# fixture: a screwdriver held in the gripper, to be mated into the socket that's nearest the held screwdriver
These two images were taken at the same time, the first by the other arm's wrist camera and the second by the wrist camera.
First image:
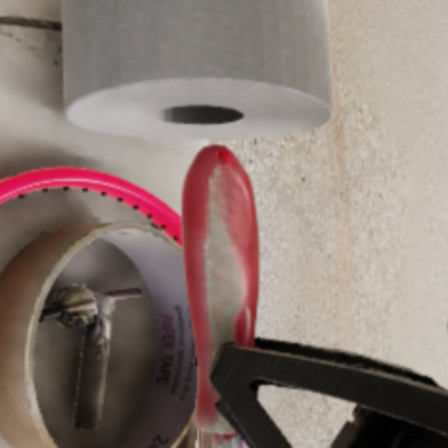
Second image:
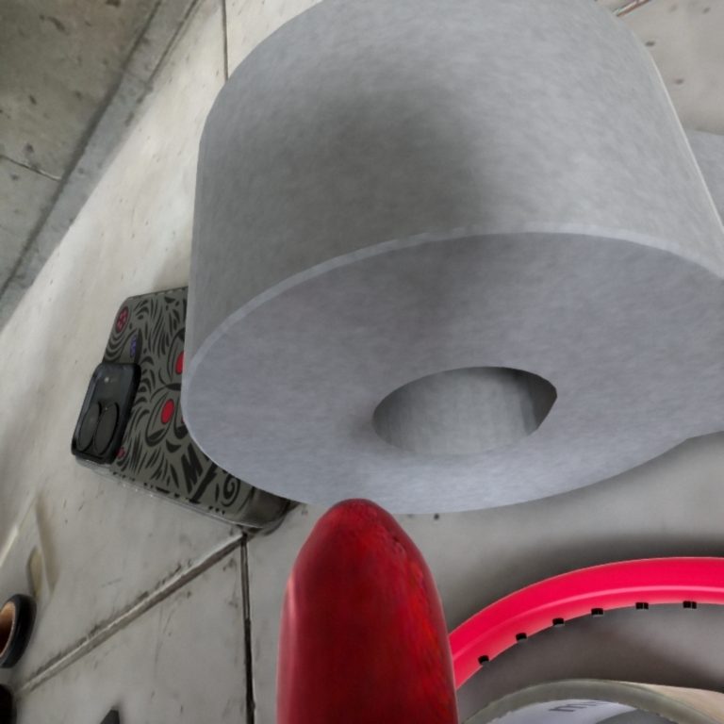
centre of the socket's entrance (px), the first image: [199, 115]
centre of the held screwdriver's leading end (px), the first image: [214, 145]
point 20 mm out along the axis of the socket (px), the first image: [200, 180]
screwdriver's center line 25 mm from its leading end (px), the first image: [220, 235]
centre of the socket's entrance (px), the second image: [465, 415]
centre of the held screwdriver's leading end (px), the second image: [354, 505]
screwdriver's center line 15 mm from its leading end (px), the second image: [362, 623]
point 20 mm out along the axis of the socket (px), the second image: [486, 556]
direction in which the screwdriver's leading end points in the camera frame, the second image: [-0.07, -0.82, 0.57]
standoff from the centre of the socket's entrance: 12.3 mm
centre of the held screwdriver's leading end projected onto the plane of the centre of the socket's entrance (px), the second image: [348, 421]
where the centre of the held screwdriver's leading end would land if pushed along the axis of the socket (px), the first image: [213, 102]
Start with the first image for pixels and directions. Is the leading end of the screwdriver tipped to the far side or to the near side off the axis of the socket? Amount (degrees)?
1 degree to the near side
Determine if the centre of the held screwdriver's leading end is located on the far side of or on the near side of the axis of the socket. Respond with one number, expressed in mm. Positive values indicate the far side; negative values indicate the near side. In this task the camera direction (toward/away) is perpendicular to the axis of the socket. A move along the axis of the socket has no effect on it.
-15.6
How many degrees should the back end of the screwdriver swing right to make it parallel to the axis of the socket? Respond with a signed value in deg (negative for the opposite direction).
-3
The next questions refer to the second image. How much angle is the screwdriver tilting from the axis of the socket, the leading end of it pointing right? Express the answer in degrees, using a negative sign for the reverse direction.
-1
